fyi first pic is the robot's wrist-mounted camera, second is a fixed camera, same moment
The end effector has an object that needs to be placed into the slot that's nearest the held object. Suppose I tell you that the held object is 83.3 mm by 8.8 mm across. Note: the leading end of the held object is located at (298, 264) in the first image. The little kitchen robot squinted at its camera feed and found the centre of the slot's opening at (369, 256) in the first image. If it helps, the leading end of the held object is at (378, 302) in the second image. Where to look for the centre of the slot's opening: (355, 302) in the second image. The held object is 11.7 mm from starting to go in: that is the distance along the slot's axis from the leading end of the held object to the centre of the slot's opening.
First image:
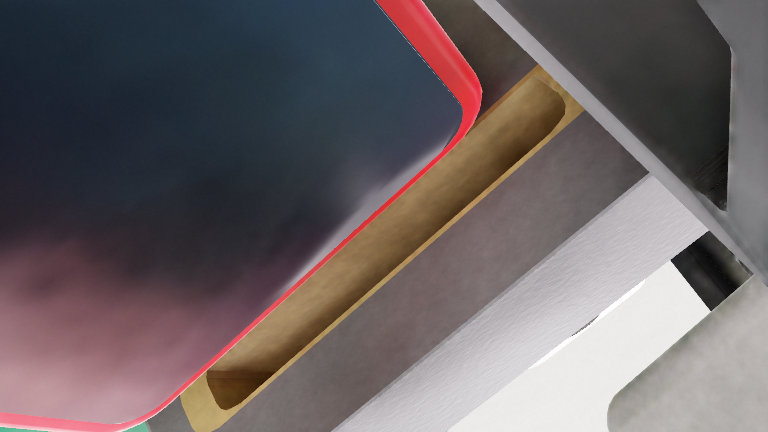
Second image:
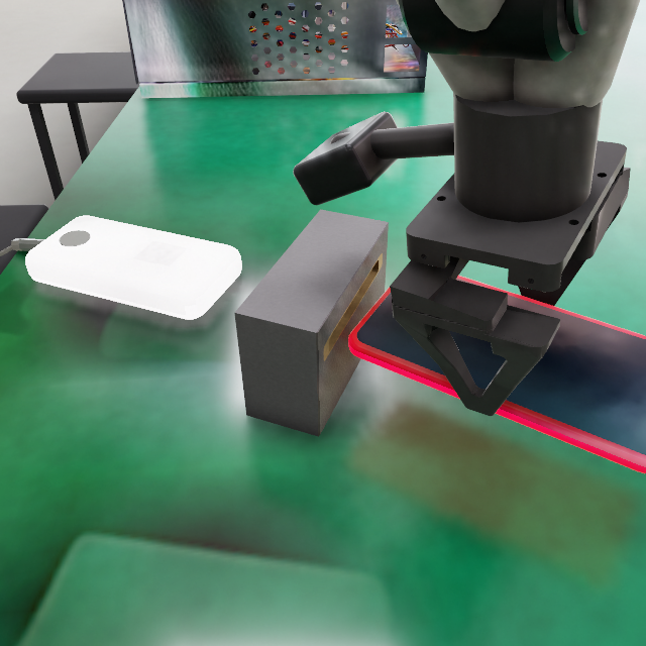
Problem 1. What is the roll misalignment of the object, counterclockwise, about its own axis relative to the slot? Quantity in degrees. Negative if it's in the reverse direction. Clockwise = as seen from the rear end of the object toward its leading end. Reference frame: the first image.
6

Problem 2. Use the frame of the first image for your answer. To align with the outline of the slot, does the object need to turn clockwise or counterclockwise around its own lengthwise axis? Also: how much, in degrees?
6 degrees clockwise

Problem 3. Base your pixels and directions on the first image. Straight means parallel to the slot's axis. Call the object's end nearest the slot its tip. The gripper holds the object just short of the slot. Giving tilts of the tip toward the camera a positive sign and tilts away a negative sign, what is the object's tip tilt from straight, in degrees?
-7°

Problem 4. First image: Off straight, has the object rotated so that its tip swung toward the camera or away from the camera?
Away from the camera

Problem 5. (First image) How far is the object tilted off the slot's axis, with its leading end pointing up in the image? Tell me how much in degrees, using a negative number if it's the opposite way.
-8

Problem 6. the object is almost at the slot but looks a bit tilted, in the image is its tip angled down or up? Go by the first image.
its tip is angled down.

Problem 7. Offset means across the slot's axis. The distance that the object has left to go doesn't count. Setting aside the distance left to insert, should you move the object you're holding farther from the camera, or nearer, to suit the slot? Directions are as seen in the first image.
Nearer

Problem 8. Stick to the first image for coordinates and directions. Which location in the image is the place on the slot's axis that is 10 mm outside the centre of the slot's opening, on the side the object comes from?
(336, 249)

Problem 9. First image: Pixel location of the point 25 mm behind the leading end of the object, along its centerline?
(213, 223)

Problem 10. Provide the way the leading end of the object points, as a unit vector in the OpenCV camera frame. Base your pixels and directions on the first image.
[0.39, 0.28, 0.88]

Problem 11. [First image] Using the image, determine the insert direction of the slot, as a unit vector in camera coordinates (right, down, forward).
[0.53, 0.16, 0.84]

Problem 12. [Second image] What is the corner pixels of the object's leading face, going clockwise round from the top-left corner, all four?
(407, 262), (407, 273), (346, 346), (345, 336)

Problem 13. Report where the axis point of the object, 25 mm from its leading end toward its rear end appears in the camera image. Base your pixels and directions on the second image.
(417, 316)

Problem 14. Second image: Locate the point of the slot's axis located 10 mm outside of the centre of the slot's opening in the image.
(372, 305)

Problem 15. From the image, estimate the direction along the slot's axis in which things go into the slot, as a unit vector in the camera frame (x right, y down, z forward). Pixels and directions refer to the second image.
[-0.93, -0.22, 0.30]

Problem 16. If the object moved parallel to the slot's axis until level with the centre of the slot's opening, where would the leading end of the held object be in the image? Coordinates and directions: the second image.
(359, 298)

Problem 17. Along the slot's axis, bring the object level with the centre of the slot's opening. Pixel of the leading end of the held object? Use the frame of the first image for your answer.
(338, 271)
